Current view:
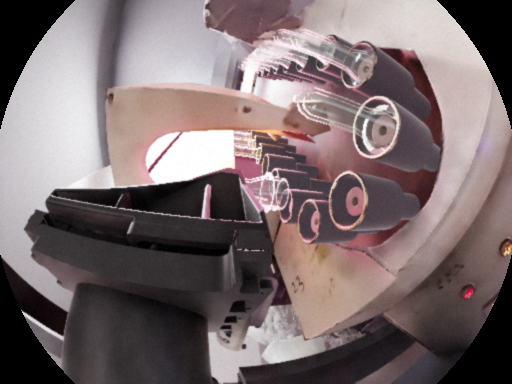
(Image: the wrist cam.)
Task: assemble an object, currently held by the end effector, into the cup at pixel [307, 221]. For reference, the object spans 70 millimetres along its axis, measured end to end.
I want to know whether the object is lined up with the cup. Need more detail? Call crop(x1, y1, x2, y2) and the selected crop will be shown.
crop(200, 140, 360, 300)
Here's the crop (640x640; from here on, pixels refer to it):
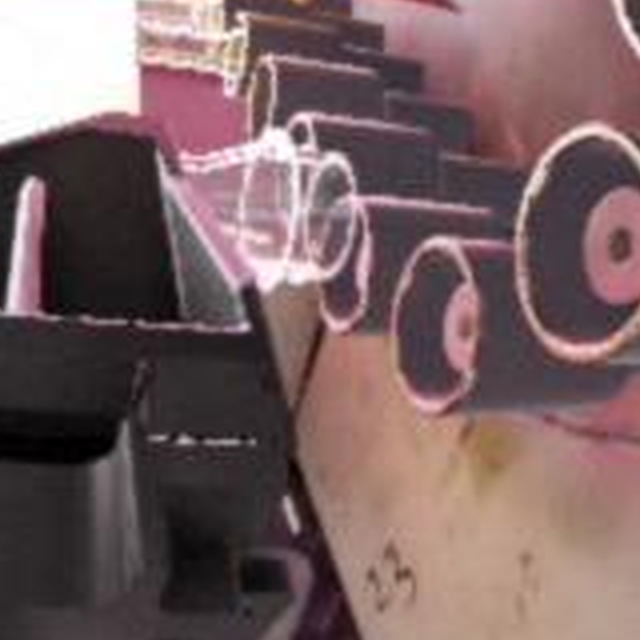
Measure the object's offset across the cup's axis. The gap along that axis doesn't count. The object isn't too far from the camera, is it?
No, it isn't.
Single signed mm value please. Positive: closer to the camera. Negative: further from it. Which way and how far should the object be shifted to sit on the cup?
-5.3
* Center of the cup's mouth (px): (430, 327)
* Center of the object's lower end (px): (328, 216)
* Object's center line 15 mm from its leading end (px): (255, 208)
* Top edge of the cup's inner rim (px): (436, 249)
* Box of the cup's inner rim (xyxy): [395, 250, 471, 404]
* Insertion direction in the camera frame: [0.97, 0.09, 0.21]
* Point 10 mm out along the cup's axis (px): (389, 326)
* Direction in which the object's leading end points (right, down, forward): [0.96, 0.10, 0.26]
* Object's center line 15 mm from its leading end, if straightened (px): (254, 209)
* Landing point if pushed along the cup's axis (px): (449, 228)
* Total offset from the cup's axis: 22.1 mm
